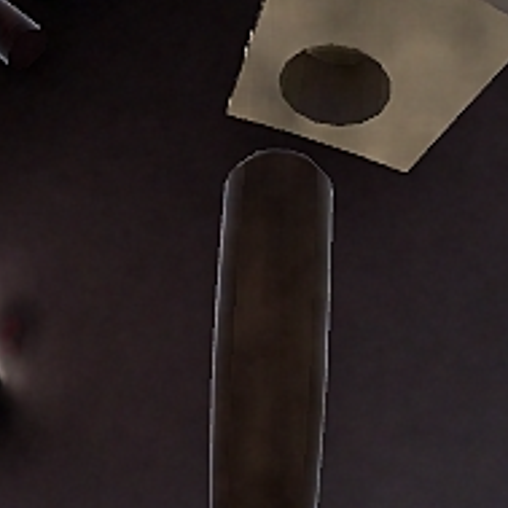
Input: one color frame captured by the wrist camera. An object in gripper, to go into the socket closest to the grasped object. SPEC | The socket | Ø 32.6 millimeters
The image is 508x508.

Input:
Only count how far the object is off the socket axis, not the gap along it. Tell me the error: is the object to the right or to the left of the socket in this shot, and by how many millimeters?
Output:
To the left, 11.5 millimeters
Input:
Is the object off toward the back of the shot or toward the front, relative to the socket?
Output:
Toward the back
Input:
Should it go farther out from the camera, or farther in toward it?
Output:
Farther in toward the camera, 11.1 mm.
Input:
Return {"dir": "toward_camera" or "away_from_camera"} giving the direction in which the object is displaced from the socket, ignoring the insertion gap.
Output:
{"dir": "away_from_camera"}
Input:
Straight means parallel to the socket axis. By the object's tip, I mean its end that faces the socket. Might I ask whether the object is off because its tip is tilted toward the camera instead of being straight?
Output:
Yes
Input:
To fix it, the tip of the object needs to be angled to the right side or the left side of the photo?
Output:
It needs to be angled to the right side.
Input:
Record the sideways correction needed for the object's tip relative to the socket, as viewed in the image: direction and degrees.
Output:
Right, 6°
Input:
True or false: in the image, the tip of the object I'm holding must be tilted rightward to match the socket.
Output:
True
